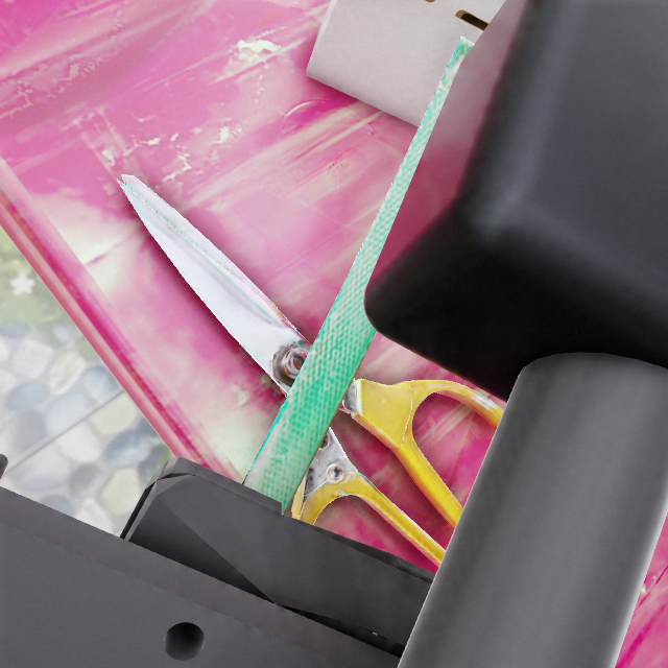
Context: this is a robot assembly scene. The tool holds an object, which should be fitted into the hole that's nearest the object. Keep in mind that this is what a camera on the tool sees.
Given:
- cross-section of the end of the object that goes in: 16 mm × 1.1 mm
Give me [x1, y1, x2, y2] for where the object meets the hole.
[440, 0, 550, 110]
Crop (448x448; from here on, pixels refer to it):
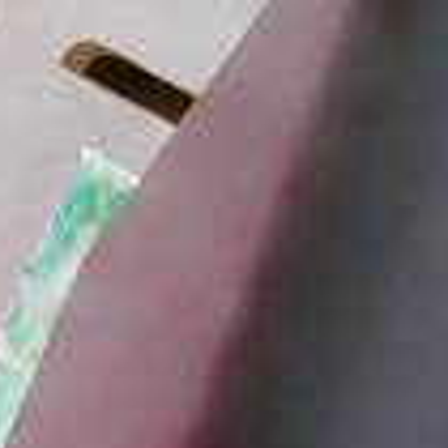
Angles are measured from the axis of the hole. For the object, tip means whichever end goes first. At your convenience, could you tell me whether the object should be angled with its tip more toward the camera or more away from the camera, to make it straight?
Away
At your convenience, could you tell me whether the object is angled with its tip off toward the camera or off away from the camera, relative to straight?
Toward
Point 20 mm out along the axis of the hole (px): (139, 327)
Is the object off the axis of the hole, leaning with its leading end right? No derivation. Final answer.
Yes
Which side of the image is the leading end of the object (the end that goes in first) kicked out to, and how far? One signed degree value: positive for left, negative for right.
-12.5°
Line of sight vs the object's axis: 55.2 degrees
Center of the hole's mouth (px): (189, 113)
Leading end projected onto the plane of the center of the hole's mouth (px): (189, 113)
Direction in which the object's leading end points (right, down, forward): [0.44, -0.89, 0.08]
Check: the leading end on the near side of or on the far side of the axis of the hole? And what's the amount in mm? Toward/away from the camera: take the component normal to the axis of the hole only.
0.0 mm
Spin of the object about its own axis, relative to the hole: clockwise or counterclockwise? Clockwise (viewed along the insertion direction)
Counterclockwise
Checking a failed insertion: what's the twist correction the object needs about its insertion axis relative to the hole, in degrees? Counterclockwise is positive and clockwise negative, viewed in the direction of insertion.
-2.7°
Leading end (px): (168, 204)
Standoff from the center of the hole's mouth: 8.7 mm
